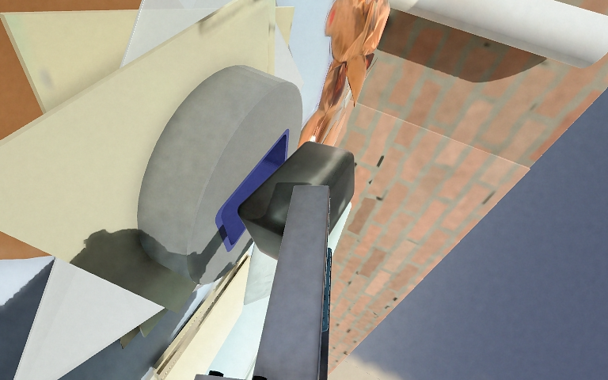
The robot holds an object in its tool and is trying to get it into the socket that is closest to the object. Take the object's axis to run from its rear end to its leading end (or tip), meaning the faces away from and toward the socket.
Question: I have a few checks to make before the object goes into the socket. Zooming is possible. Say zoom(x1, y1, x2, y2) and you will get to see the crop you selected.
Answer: zoom(170, 90, 410, 330)
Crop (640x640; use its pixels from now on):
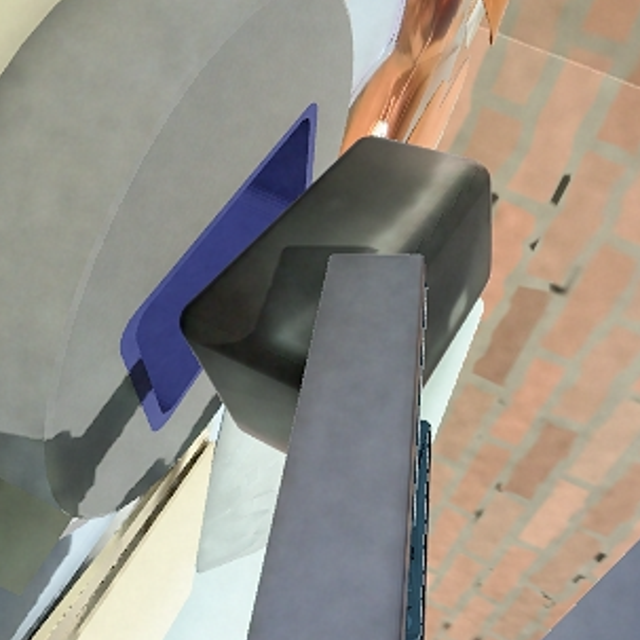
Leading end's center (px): (296, 269)
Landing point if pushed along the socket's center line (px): (244, 245)
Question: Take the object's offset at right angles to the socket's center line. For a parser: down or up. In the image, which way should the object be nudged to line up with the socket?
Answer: down
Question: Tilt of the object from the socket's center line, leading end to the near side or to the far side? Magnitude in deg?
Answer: Far side, 18 degrees
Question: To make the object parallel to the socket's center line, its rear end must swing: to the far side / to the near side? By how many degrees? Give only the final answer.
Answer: Far side, 18 degrees
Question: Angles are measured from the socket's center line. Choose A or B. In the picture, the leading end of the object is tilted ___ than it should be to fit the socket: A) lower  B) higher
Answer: A
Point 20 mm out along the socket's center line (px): (305, 288)
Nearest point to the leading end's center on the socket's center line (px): (290, 281)
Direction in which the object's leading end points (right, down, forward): [-0.85, -0.30, 0.44]
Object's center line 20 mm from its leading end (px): (359, 293)
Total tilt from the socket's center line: 18 degrees
